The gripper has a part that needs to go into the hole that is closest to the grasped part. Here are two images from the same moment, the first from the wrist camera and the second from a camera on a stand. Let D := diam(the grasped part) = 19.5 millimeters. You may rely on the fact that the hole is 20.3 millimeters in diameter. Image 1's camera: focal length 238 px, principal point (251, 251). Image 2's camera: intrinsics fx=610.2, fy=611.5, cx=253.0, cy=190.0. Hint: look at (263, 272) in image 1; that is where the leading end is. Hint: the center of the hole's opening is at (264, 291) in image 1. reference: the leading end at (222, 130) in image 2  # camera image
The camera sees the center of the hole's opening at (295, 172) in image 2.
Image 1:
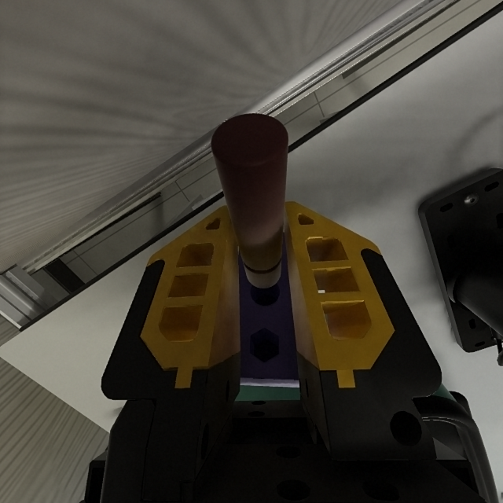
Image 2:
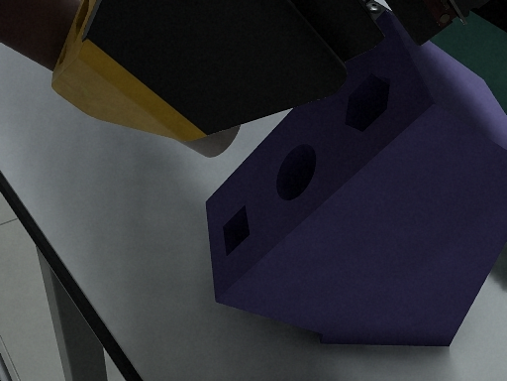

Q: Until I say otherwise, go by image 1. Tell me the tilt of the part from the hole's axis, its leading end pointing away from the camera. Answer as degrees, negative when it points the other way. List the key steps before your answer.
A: Leading end at (263, 272)
50 mm back along its center line: (258, 223)
If it were straight, that would be at (258, 213)
The difference has a component of 9.6 px nearer to the camera
At about 1.93 px/mm, that's 9.6 / 1.93 = 5.0 mm
Its tail end leans asin(5.0 / 50) = 6° that way, so its leading end points further from the camera
Answer: +6
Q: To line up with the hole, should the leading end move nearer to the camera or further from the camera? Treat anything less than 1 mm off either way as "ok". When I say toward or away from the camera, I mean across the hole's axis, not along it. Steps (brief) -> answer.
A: Image 1: leading end at (263, 272), hole at (264, 291)
Image 2: leading end at (222, 130), hole at (295, 172)
Let g be the gap along the axis, d the offset away from image 1's camera, and s the offset to the right in image 1
s ≈ 0.2 mm
In image 1 it looks 10.7 mm out along the axis: 0.4 g + 0.91 d = 10.7
In image 2 it looks 25.8 mm out along the axis: 0.83 g + 0.26 d + 0.48 s = 25.8
Solving: g = 31.6 mm, d = -2.2 mm
Answer: further
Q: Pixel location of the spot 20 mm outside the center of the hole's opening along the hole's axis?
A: (263, 278)
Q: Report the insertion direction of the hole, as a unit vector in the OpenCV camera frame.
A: [0.09, 0.55, 0.83]
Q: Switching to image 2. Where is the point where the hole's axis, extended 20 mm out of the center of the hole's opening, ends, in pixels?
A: (248, 149)
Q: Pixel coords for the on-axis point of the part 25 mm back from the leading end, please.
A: (157, 90)
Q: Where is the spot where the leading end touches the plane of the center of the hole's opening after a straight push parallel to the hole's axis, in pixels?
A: (299, 166)
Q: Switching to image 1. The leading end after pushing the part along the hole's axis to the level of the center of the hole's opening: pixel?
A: (265, 294)
